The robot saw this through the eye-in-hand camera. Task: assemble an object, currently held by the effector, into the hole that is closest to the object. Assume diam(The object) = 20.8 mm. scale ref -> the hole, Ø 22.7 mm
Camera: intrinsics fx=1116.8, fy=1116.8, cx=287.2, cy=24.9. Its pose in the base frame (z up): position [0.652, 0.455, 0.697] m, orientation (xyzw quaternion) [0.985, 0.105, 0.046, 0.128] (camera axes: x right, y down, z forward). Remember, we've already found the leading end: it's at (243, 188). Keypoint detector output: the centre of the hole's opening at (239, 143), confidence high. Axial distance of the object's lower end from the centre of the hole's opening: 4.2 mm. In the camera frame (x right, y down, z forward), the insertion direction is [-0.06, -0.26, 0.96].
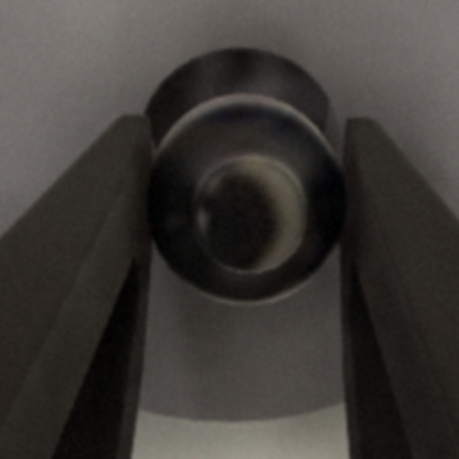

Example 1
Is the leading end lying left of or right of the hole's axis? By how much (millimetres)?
Right, 0.2 mm
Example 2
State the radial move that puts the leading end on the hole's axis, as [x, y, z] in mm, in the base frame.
[-1.2, 3.5, 0.0]
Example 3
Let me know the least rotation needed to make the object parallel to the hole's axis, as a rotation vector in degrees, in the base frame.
[19, 4, 0]
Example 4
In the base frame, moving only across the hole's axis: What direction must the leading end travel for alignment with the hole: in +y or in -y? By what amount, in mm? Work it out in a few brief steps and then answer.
Move right ≈ -0.2 mm, along [0.96, 0.26, 0.00]
Move away from the camera ≈ -3.7 mm, along [0.26, -0.96, 0.00]
y: -0.2 × 0.26 + -3.7 × -0.96 = 3.5 mm
Answer: +y, 3.5 mm
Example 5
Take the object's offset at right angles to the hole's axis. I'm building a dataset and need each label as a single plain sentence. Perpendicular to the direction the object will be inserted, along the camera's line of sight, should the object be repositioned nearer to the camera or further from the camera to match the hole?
It should be repositioned nearer to the camera.
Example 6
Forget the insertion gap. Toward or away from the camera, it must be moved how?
Toward the camera
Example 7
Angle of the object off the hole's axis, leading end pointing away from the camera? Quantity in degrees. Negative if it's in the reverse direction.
19
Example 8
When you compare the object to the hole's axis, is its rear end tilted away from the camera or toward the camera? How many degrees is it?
Toward, 19°
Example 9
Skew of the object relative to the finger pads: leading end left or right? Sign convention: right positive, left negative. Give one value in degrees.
-2
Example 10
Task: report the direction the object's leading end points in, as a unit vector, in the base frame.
[0.08, -0.32, -0.94]
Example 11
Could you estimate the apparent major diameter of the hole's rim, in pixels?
200 px
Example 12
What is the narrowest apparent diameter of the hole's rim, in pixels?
186 px
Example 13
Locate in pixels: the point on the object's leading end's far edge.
(250, 283)
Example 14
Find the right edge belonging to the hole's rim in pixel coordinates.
(339, 137)
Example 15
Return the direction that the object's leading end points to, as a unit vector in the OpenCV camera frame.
[-0.06, 0.07, 1.00]
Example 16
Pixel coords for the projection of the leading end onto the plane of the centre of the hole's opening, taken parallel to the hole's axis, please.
(243, 173)
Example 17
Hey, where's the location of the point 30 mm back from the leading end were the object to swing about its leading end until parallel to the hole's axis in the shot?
(252, 330)
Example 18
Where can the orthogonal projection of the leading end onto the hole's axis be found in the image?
(240, 157)
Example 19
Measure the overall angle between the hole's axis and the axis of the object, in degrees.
19°
